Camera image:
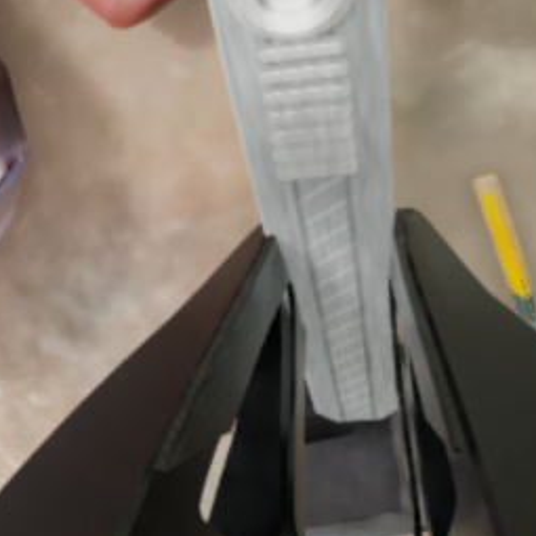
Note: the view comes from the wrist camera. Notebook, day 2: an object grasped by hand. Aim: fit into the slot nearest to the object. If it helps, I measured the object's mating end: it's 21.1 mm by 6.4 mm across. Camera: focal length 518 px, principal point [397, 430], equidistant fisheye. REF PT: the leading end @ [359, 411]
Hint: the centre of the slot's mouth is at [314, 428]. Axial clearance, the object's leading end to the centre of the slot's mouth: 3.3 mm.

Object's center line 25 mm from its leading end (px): [349, 350]
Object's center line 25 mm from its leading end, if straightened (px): [323, 372]

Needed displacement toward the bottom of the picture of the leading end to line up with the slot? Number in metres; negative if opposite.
0.0024

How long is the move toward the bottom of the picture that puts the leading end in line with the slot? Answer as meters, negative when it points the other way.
0.0024
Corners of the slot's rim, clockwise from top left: [276, 423], [352, 406], [355, 433], [278, 449]

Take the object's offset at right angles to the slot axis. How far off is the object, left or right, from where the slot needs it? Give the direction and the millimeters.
13.4 mm right

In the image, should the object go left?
Yes

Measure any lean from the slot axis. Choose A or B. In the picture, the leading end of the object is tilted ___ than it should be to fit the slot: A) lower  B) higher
A
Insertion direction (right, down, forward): [0.24, 0.30, 0.92]

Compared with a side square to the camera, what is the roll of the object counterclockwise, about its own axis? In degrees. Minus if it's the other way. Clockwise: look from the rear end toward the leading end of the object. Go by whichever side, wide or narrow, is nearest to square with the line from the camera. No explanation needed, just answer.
-6

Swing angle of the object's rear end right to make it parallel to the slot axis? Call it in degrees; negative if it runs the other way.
-13

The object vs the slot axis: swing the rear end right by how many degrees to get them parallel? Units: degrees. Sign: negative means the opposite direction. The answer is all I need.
-13
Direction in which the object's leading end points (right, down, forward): [0.02, 0.49, 0.87]

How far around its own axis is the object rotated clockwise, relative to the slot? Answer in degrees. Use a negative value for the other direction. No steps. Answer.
3

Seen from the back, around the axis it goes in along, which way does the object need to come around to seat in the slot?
Counterclockwise
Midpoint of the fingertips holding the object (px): [336, 244]
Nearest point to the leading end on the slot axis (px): [310, 424]
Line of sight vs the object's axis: 32 degrees
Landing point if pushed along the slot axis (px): [363, 416]
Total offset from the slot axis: 0.0136 m
